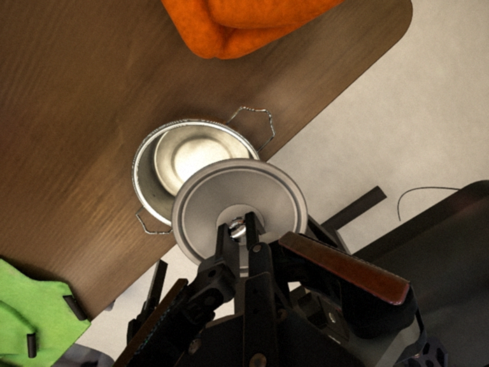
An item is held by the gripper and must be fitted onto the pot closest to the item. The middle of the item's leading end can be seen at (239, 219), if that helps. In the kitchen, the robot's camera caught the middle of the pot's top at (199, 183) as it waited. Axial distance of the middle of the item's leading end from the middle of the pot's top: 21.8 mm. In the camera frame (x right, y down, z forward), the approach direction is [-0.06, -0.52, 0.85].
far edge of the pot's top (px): (200, 233)
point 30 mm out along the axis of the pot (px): (195, 207)
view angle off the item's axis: 31°
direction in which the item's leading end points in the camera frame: [-0.04, -0.39, 0.92]
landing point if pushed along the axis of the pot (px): (237, 201)
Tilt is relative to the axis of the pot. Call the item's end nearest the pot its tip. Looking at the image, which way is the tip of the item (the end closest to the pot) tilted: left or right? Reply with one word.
right
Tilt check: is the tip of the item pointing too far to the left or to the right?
right
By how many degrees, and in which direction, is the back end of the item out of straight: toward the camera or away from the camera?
8°, toward the camera
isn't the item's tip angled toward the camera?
no
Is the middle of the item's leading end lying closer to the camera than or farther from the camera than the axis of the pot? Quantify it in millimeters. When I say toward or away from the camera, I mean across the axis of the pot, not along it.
15.6 mm farther
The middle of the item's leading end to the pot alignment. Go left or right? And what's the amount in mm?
30.1 mm left
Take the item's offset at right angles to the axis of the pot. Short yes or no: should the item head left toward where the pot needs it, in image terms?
Yes
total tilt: 9°
